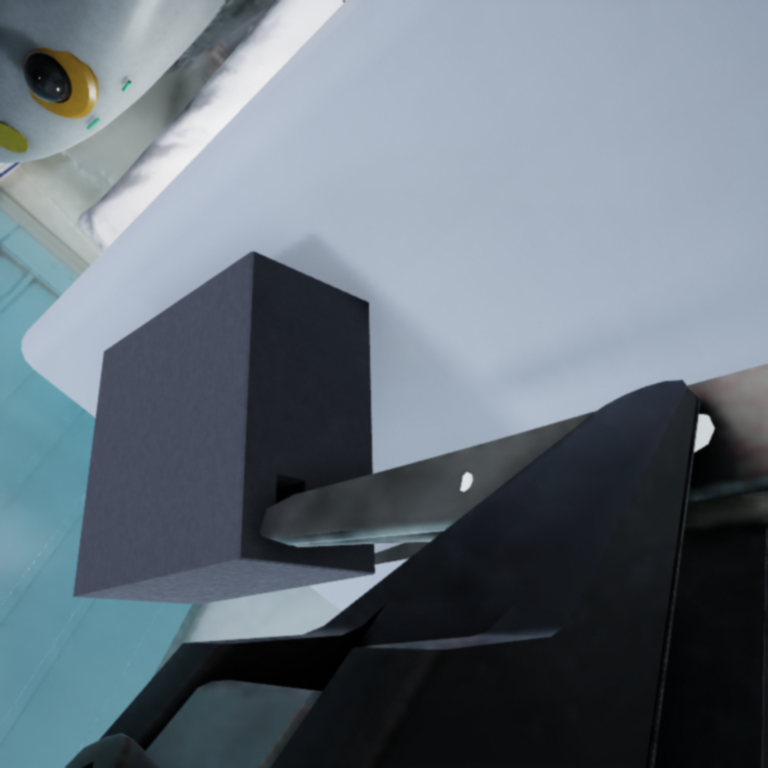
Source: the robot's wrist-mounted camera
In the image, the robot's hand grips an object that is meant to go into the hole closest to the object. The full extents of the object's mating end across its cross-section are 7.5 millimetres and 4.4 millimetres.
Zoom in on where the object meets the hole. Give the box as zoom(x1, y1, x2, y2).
zoom(190, 380, 460, 650)
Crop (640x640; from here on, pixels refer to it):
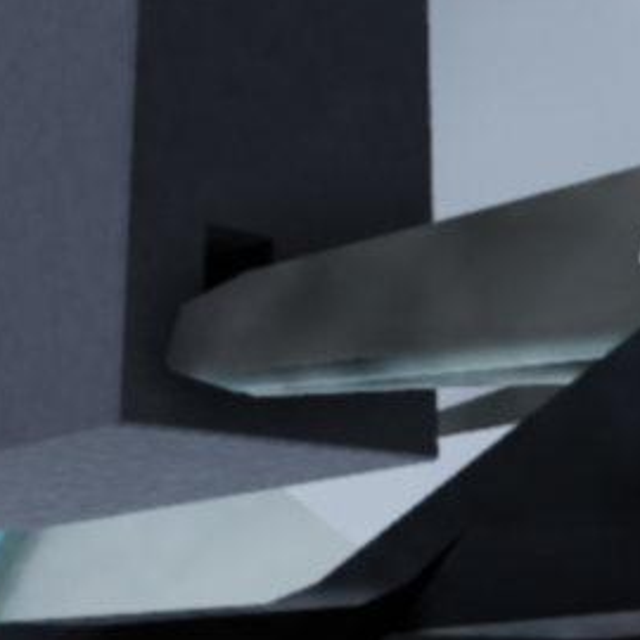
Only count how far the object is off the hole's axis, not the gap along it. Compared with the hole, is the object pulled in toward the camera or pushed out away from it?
Pulled in
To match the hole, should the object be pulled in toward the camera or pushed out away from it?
Pushed out
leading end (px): [190, 343]
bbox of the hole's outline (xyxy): [202, 223, 273, 368]
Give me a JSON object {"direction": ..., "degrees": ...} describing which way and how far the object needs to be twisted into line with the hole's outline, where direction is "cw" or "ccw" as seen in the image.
{"direction": "ccw", "degrees": 13}
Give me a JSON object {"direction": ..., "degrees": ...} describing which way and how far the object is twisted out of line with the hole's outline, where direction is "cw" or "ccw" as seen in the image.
{"direction": "cw", "degrees": 13}
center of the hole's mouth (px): [238, 297]
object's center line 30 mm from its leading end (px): [525, 293]
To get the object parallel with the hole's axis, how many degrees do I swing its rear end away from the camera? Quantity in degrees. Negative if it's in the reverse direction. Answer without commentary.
8
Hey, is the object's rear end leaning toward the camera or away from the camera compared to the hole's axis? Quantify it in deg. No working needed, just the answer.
toward, 8°
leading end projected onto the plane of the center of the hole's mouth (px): [173, 348]
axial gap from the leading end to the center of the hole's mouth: 1.7 mm
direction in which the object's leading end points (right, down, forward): [-0.62, 0.22, 0.75]
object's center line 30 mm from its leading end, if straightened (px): [576, 240]
